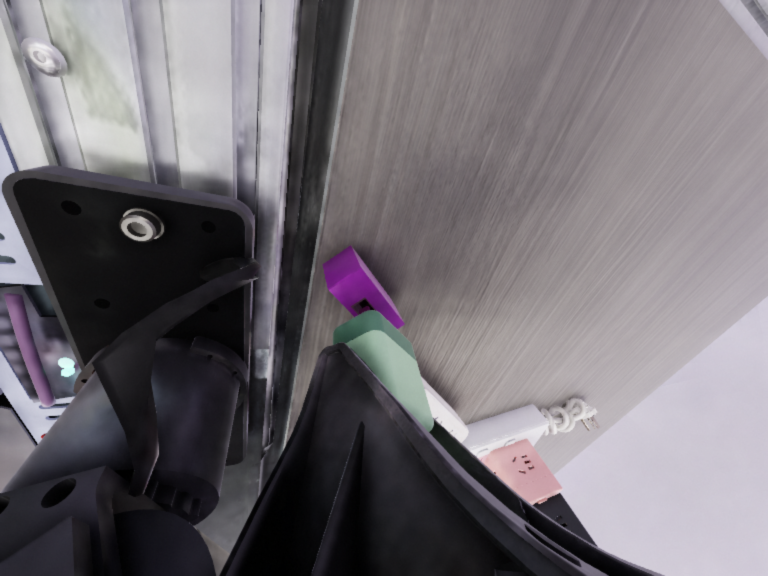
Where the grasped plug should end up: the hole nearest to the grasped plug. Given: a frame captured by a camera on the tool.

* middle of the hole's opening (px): (366, 311)
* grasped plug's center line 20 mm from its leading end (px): (375, 343)
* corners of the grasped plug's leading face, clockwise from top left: (358, 310), (367, 304), (381, 318), (372, 323)
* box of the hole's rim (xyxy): [352, 299, 379, 323]
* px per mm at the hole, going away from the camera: 1.3
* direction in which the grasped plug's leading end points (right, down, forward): [-0.16, -0.66, 0.74]
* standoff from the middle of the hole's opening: 3.3 mm
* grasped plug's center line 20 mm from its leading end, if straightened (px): (380, 339)
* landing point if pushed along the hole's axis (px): (369, 310)
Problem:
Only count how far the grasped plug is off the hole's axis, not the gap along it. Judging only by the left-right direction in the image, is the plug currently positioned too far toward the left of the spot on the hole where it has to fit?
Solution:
No
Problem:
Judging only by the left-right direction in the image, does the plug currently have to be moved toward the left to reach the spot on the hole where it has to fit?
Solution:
Yes
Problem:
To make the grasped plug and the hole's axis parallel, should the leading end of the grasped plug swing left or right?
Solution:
left
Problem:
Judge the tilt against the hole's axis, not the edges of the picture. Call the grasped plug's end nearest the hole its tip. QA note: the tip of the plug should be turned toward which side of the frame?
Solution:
Left
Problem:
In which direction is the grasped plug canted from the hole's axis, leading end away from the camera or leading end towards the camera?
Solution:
towards
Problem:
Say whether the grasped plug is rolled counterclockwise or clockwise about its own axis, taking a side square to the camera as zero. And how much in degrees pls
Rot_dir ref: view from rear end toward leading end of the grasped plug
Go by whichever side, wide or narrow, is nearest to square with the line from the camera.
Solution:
27.9 deg counterclockwise
